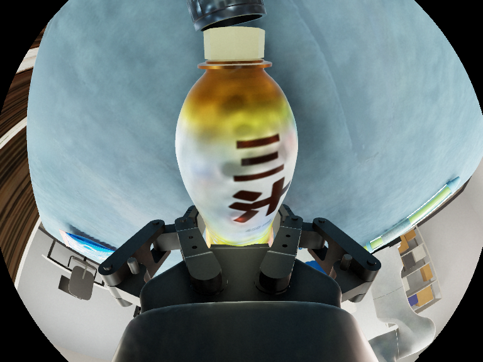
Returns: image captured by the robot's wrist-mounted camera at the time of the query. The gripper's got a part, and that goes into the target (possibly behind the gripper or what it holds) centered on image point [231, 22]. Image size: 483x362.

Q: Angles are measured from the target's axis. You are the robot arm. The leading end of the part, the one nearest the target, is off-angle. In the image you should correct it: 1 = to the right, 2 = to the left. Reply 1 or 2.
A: 2
